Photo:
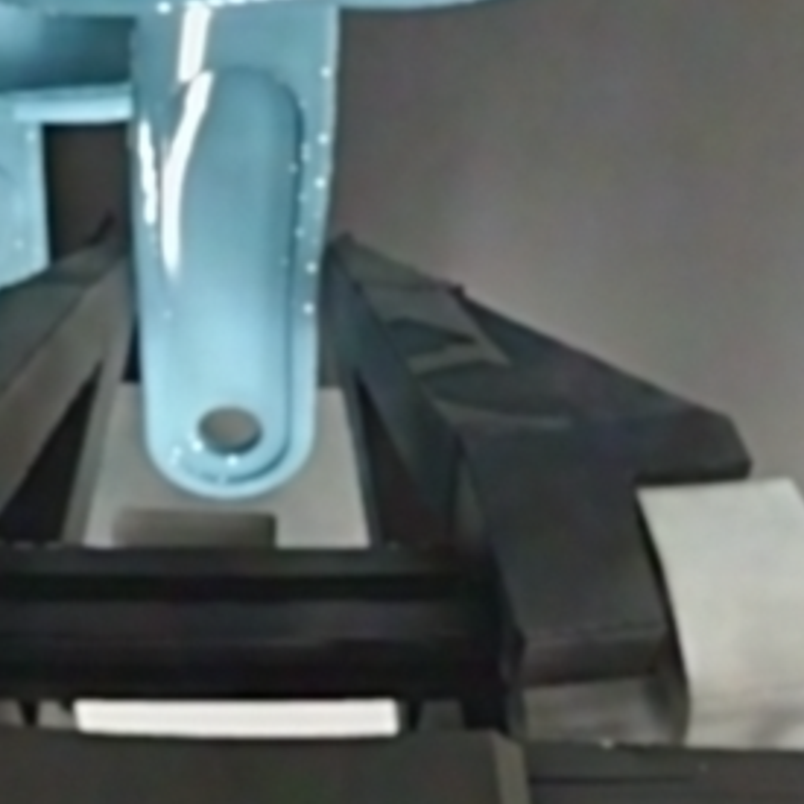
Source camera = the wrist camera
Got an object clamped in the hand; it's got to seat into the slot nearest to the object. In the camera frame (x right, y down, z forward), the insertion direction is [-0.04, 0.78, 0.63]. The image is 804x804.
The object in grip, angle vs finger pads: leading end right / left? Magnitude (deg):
left, 2°
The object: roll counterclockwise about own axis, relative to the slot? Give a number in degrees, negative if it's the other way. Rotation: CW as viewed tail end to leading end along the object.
+1
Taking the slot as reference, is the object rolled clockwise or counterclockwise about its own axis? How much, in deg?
counterclockwise, 1°
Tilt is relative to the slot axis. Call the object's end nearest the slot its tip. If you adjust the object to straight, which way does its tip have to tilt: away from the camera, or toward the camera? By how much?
Away from the camera, 4 degrees
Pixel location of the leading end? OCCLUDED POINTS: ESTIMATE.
[226, 484]
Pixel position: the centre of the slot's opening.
[194, 530]
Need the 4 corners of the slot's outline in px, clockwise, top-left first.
[114, 506], [277, 511], [277, 554], [109, 548]
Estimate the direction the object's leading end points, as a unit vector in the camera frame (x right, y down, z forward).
[-0.04, 0.82, 0.57]
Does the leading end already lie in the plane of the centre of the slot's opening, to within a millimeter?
no
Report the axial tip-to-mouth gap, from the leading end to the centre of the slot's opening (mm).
13.5 mm
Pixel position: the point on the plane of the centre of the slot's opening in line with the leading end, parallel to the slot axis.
[225, 533]
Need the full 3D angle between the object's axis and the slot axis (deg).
5°
